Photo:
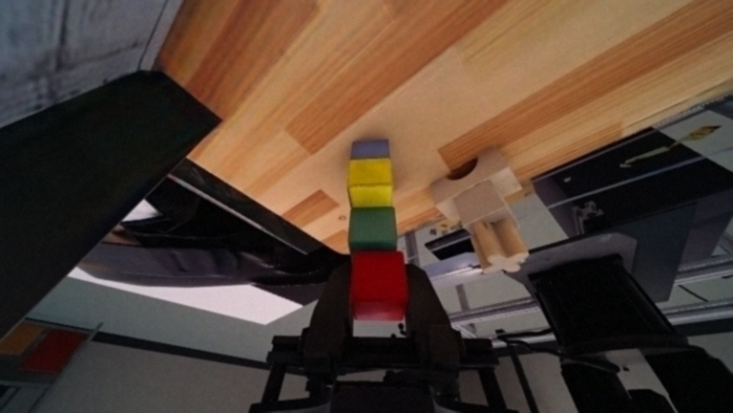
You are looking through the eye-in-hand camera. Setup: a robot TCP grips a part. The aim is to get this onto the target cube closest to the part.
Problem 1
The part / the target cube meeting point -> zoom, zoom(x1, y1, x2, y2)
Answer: zoom(310, 200, 420, 310)
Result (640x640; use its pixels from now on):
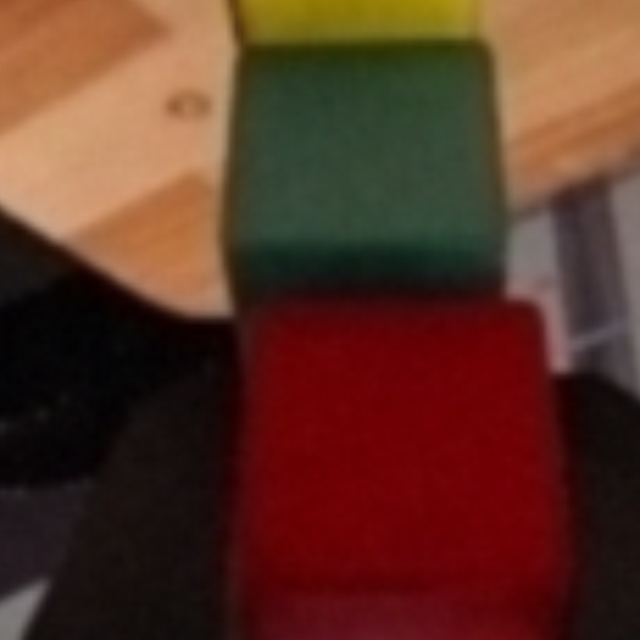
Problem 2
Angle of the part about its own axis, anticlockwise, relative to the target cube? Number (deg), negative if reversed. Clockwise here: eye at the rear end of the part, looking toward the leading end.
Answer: -0.7
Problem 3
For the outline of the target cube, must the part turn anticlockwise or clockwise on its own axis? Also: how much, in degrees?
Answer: anticlockwise, 0.7 deg
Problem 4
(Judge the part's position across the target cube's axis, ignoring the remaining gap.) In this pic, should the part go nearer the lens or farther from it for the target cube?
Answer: Nearer
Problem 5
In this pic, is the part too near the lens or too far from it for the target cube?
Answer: Too far
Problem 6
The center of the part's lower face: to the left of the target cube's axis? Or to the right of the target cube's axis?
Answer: right
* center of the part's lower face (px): (396, 372)
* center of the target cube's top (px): (368, 326)
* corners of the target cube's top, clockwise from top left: (218, 249), (510, 244), (498, 393), (246, 396)
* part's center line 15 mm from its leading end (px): (399, 505)
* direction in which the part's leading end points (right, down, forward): [0.02, -0.71, 0.70]
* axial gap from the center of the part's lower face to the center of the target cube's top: 2.6 mm
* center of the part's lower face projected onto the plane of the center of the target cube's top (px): (396, 350)
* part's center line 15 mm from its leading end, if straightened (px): (399, 507)
